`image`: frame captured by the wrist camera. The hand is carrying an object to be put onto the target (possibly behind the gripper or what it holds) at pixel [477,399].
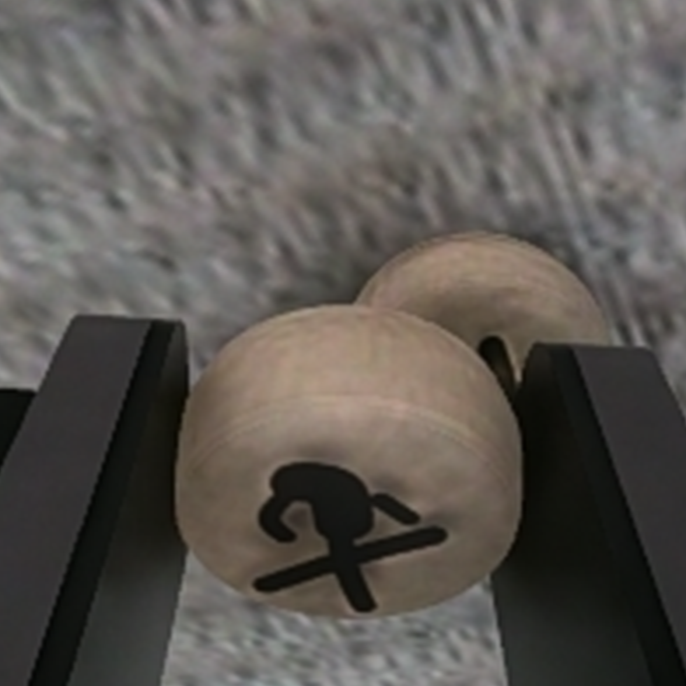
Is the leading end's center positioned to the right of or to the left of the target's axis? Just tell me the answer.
left

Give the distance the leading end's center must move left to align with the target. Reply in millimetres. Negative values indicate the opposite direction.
-11

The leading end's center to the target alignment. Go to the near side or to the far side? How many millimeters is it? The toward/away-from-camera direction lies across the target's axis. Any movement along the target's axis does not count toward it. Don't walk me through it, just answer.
7 mm to the far side

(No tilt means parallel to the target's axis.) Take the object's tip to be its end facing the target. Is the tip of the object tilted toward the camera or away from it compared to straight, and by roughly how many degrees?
Toward the camera, 9.8°

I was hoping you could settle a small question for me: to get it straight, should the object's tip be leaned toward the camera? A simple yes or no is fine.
No

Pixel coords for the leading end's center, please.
[346, 416]

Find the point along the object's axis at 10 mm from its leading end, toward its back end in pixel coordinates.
[344, 522]

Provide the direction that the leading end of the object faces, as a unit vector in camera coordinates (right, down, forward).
[0.06, -0.65, 0.75]

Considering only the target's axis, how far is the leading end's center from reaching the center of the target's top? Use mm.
11 mm

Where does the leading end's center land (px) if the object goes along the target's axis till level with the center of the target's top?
[348, 340]
